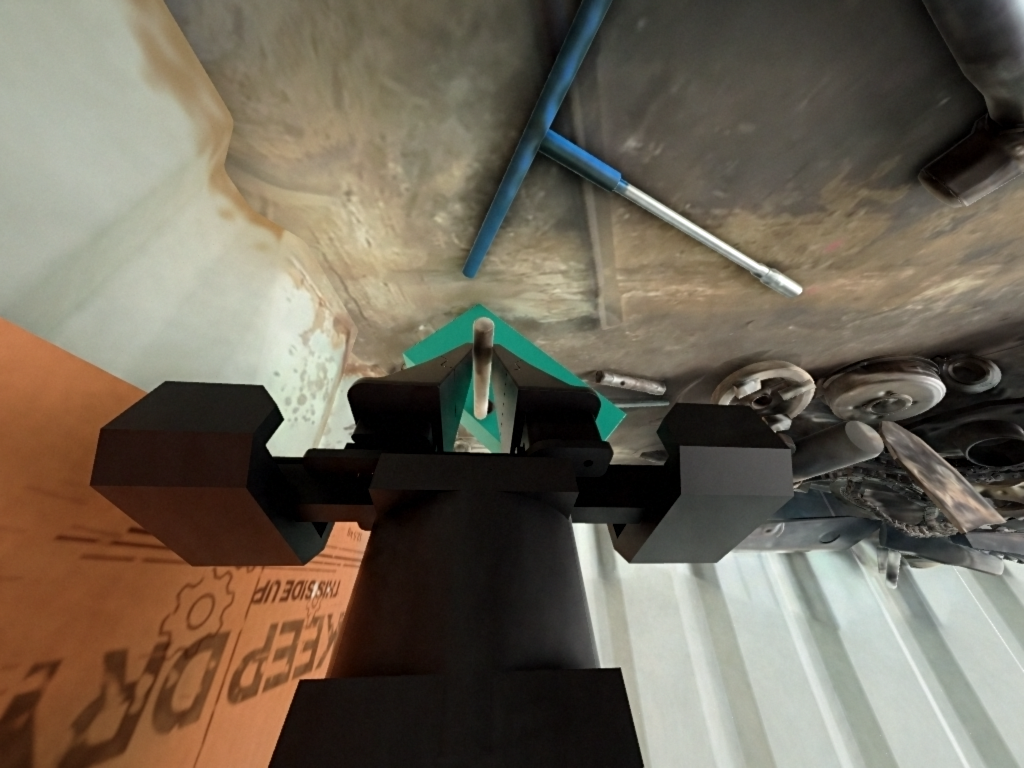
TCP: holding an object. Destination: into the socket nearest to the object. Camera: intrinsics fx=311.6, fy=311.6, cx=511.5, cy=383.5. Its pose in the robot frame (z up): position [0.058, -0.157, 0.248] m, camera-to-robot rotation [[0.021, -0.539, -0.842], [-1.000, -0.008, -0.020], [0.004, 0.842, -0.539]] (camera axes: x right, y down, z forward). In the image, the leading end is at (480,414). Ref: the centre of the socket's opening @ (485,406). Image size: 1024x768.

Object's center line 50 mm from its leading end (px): (481,386)
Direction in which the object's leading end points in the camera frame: [-0.10, 0.46, 0.88]
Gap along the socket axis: 6 mm
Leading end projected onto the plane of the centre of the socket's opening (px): (480,417)
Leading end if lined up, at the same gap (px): (485,403)
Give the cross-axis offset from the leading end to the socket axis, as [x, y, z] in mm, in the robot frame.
[-0.3, -3.7, -9.9]
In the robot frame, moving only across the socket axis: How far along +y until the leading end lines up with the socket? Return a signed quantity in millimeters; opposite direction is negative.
-4
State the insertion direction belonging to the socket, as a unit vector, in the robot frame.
[-1.00, 0.08, 0.00]
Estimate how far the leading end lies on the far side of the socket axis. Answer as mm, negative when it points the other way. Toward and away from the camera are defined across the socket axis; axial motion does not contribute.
-10
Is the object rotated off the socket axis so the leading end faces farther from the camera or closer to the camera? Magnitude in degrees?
Farther, 5 degrees
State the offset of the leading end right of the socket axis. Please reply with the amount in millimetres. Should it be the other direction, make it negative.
-4
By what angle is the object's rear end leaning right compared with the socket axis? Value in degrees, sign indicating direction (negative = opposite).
0
